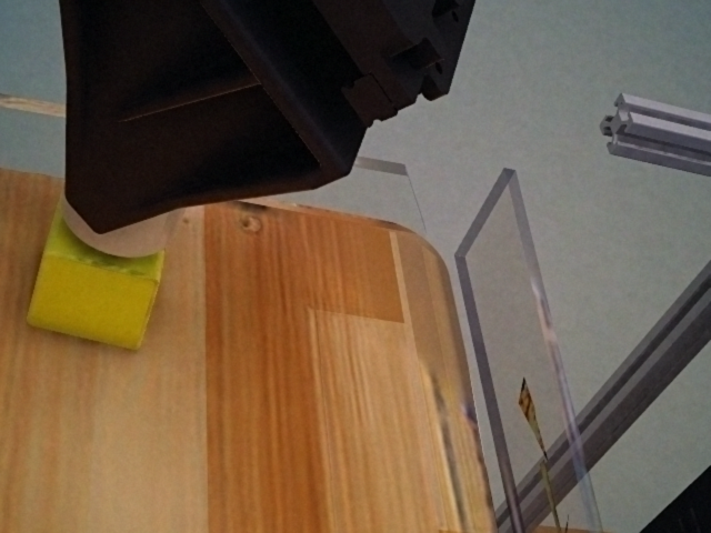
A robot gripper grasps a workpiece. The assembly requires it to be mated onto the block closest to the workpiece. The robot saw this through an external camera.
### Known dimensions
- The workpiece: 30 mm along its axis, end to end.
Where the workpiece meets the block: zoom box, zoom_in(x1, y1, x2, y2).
zoom_in(10, 90, 240, 320)
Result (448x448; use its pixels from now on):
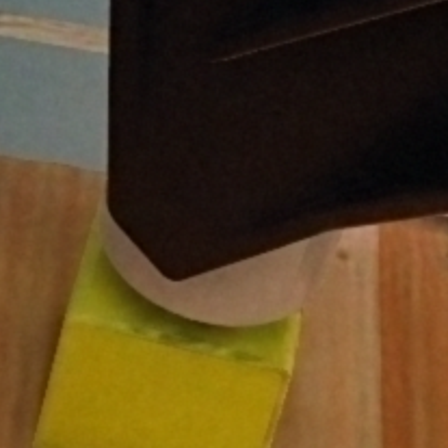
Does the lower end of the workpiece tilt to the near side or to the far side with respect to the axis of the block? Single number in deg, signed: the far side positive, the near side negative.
0
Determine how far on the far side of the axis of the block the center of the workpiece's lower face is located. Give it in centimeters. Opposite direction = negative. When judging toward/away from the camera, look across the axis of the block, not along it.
-0.22
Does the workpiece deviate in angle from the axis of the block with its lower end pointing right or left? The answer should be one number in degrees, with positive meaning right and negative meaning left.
-1
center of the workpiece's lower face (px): (213, 244)
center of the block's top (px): (200, 261)
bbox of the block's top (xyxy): [69, 158, 319, 369]
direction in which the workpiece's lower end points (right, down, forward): [-0.37, 0.65, 0.66]
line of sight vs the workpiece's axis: 46 degrees
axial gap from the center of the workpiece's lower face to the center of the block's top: 0.58 cm
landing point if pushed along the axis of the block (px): (204, 275)
